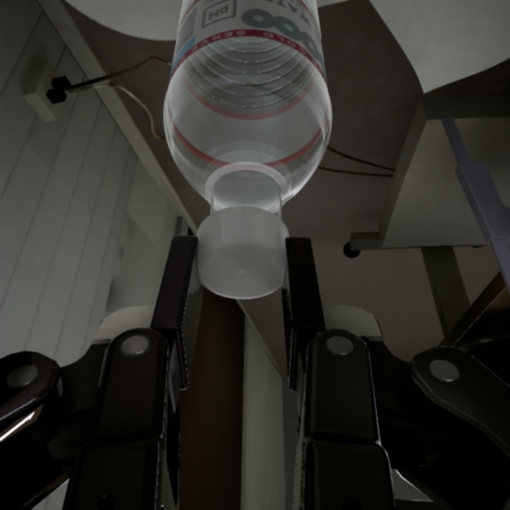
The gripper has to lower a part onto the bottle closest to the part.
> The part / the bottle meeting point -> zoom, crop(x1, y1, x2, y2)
crop(120, 90, 360, 330)
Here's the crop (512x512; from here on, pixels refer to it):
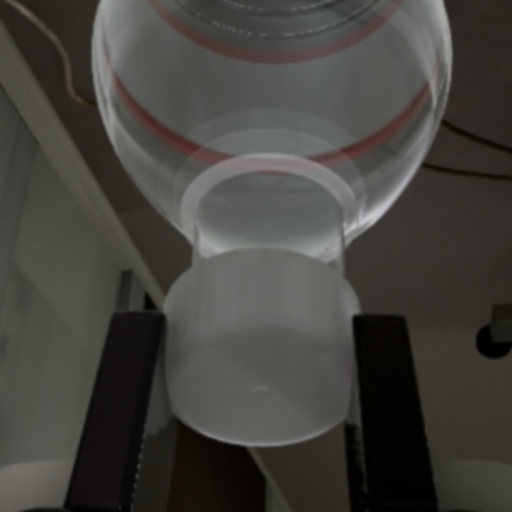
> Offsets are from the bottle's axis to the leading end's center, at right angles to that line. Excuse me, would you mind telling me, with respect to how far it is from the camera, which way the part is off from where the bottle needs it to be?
Too near the camera
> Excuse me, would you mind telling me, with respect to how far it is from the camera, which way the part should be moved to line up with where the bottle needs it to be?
Farther from the camera
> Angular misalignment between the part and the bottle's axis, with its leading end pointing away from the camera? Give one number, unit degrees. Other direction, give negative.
7
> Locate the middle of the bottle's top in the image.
(269, 223)
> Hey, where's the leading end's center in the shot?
(262, 319)
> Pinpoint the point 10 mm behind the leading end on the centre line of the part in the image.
(261, 375)
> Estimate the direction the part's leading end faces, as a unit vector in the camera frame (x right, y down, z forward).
[-0.01, -0.77, 0.64]
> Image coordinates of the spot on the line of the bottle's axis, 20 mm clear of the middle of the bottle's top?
(267, 326)
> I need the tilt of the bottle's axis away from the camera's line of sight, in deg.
49°
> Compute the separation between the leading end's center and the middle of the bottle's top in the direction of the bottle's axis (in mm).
23.7 mm
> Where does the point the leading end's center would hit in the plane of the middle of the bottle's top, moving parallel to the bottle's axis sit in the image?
(265, 192)
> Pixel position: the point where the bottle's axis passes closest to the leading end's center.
(266, 347)
